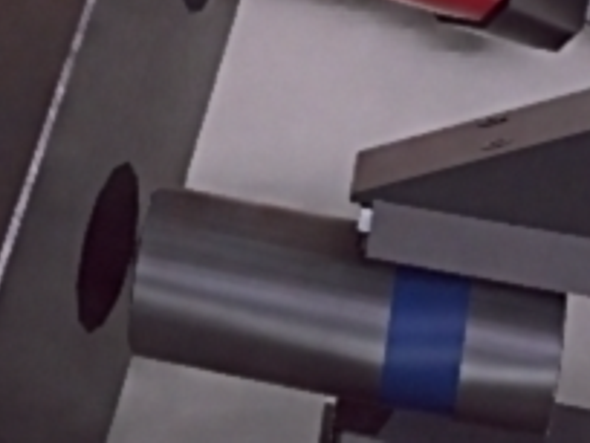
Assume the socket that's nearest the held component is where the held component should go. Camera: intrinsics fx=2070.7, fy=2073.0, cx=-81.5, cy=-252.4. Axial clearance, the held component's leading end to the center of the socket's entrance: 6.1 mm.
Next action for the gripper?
Tilt the held component's rear end 4 deg down in the image and 9 deg towards the camera, pivoting on its leading end. Shift the held component 1.3 mm up in the image and 4.5 mm away from the camera. Then push it straight in.
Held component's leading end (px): (144, 268)
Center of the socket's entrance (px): (108, 247)
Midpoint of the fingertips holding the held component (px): (366, 314)
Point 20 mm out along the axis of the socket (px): (271, 289)
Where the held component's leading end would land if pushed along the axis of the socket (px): (95, 255)
